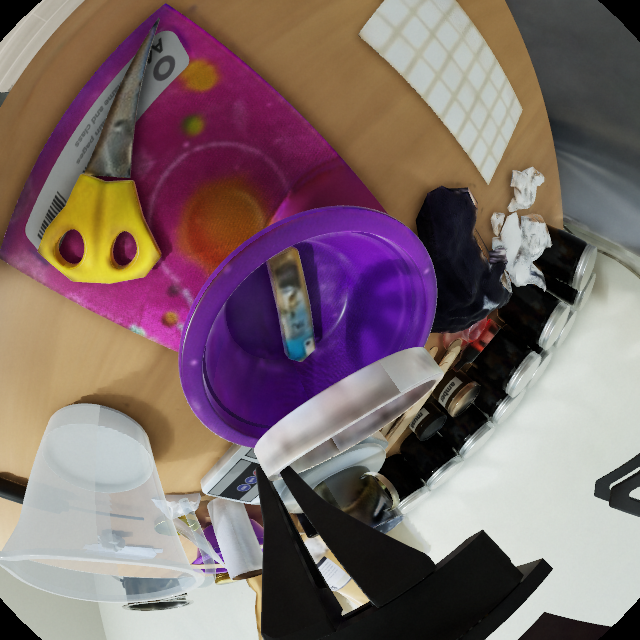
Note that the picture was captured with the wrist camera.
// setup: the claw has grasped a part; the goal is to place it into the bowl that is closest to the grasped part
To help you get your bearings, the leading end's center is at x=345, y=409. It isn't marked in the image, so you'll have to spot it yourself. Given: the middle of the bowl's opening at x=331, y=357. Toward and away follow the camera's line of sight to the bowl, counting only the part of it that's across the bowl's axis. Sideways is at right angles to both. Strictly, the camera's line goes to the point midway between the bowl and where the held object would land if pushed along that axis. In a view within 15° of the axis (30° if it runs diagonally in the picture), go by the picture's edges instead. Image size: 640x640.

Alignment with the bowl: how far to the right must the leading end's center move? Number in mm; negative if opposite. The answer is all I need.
10.3
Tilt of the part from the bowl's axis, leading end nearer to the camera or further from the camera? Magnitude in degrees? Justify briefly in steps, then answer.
If it were straight, the part would be seen about 58° from end-on
It's seen about 79° from end-on
Its tail end leans 79 - 58 = 21° further from the camera, so its leading end points nearer to the camera
=> 21 degrees nearer
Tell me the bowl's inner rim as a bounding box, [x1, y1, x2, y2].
[202, 232, 426, 441]
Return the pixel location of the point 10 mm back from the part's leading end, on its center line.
x=356, y=426
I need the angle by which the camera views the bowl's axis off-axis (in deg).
49
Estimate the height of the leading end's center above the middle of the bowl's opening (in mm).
30.1
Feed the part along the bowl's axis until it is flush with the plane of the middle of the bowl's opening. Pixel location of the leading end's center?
x=318, y=371
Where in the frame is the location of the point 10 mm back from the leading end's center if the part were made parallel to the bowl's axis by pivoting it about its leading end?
x=356, y=423
